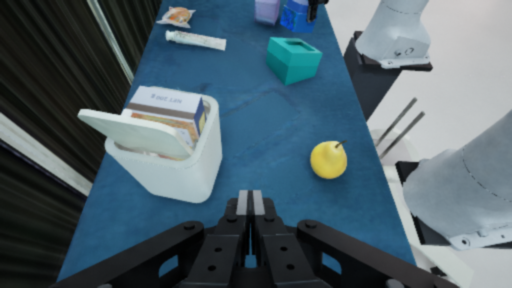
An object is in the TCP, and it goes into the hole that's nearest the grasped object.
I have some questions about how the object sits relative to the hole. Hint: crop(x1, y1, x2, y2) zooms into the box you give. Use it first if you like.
crop(240, 0, 340, 100)
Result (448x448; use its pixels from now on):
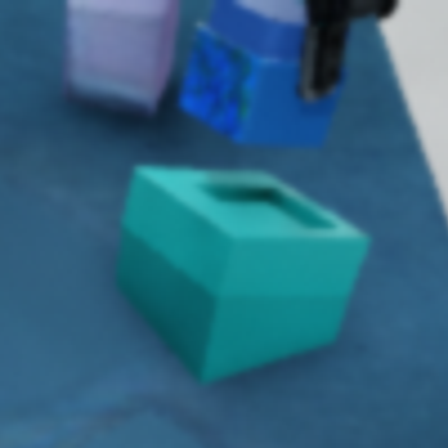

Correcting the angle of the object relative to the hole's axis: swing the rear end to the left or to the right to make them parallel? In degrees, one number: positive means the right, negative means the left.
0

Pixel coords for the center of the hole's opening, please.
[265, 206]

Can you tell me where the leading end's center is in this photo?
[250, 126]

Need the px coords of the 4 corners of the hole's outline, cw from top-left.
[192, 184], [274, 186], [340, 228], [256, 227]

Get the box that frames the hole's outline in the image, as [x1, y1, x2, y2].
[192, 184, 340, 228]

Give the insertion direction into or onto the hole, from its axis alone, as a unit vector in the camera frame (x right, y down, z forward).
[-0.20, 0.75, 0.63]

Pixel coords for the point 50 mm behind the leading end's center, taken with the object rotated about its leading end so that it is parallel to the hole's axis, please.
[277, 31]

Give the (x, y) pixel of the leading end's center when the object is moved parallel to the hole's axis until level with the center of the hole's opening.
[232, 188]

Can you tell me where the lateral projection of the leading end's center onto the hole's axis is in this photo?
[285, 142]
